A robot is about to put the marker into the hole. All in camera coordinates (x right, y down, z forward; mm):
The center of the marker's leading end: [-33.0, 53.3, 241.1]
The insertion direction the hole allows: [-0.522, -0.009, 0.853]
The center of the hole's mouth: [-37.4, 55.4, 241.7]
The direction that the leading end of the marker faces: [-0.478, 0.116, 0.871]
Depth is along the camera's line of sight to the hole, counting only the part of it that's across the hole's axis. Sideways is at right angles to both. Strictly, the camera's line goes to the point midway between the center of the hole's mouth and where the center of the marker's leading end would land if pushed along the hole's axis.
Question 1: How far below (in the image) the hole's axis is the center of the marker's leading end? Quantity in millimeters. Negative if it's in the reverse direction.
-3.6
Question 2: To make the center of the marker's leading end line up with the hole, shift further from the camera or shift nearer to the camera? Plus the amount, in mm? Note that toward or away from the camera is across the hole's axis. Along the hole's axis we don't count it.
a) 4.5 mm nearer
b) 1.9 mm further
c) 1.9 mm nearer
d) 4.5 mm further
c
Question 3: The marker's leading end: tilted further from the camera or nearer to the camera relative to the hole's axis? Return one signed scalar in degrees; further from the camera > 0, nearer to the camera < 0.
6
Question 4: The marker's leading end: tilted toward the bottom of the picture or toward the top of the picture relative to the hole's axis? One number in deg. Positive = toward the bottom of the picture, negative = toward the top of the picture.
5
